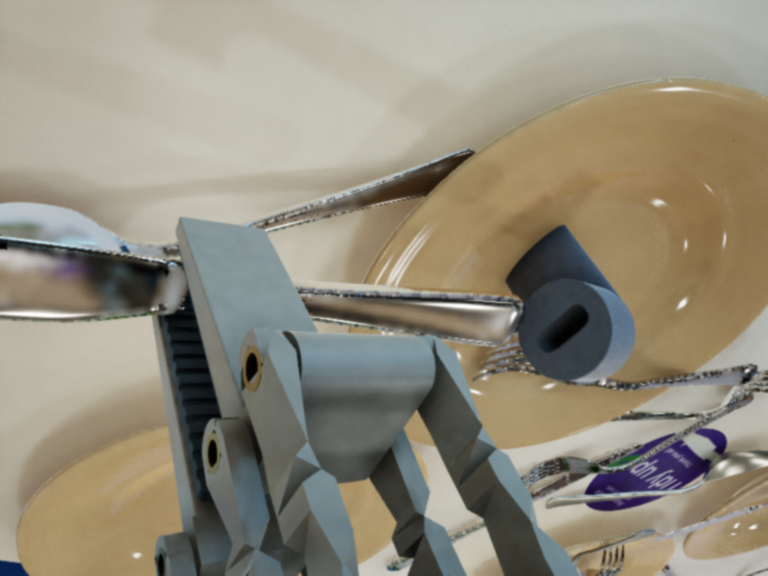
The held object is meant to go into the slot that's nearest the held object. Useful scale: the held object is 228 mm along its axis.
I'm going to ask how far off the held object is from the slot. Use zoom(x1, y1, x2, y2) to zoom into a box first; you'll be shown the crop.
zoom(320, 110, 690, 480)
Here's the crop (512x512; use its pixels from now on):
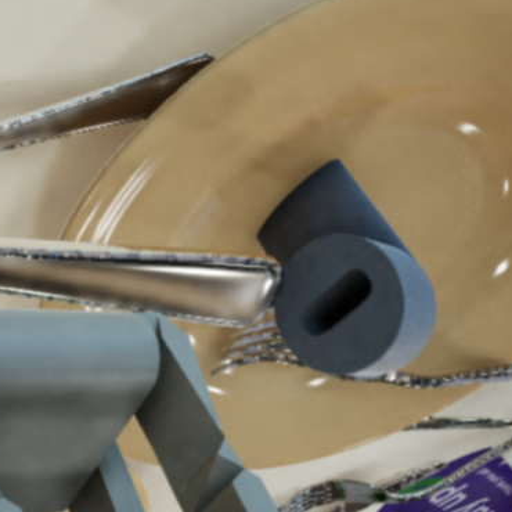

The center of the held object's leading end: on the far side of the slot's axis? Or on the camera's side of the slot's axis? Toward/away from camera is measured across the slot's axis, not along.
far side

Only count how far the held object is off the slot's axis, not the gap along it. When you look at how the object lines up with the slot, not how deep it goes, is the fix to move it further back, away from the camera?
No

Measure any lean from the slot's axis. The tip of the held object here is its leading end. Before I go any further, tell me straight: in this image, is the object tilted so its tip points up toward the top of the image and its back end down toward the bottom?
Yes

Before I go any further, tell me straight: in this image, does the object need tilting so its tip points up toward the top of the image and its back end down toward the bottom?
No

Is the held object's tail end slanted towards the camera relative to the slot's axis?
no

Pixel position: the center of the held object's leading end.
(275, 293)

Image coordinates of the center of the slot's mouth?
(335, 303)

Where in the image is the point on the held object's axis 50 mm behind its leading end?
(107, 276)

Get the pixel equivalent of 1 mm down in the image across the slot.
3.8

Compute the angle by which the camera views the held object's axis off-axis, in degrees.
43°

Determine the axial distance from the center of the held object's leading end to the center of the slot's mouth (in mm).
28.1 mm

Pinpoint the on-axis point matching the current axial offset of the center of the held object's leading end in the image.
(280, 295)

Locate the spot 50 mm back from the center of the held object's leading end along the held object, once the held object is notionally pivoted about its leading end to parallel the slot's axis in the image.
(143, 273)

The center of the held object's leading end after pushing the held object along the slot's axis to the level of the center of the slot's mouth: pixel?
(329, 302)
